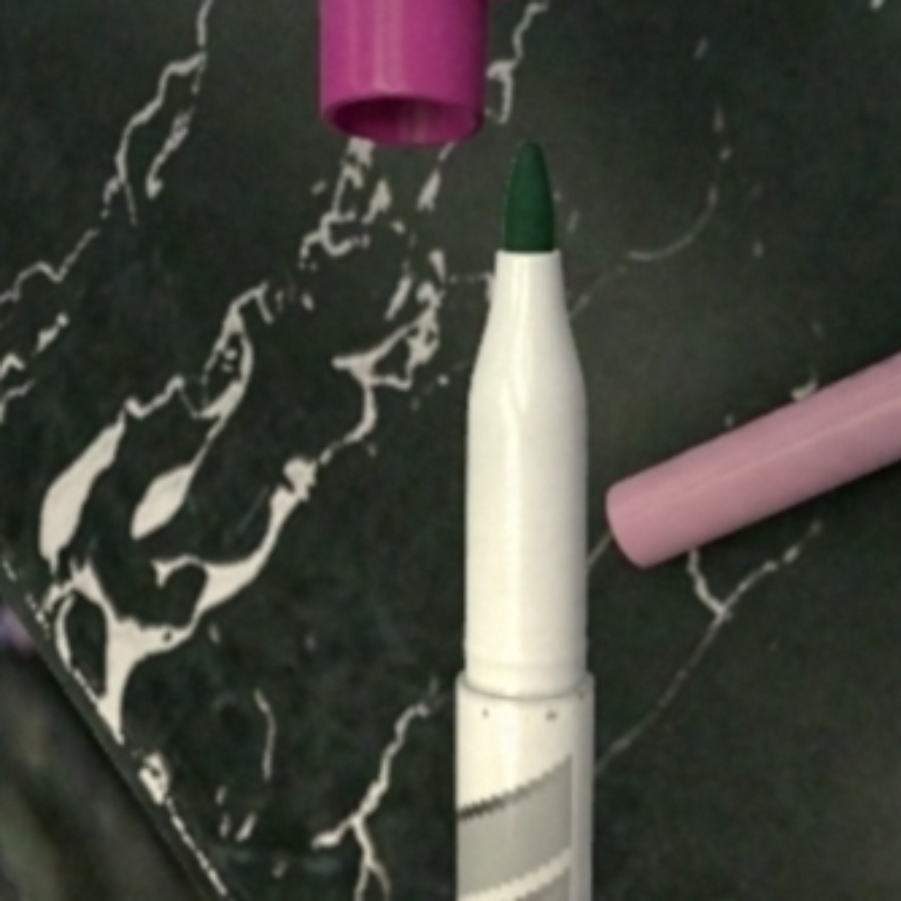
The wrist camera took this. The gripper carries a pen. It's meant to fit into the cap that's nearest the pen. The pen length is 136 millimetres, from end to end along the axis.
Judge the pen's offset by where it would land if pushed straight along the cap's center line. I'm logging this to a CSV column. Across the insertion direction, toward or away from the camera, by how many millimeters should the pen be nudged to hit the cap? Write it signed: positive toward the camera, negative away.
-4

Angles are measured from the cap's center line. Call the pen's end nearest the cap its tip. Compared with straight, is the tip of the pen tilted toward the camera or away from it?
The tip is tilted 19° toward the camera.

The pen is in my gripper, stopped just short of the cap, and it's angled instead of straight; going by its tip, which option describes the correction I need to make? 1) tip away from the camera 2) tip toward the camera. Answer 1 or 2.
1

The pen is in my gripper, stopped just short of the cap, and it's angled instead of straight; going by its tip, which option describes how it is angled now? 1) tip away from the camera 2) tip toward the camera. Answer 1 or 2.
2

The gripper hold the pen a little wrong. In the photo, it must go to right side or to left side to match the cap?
Left side

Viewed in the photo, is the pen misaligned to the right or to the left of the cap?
Right

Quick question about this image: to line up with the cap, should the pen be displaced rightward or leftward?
It should be displaced leftward.
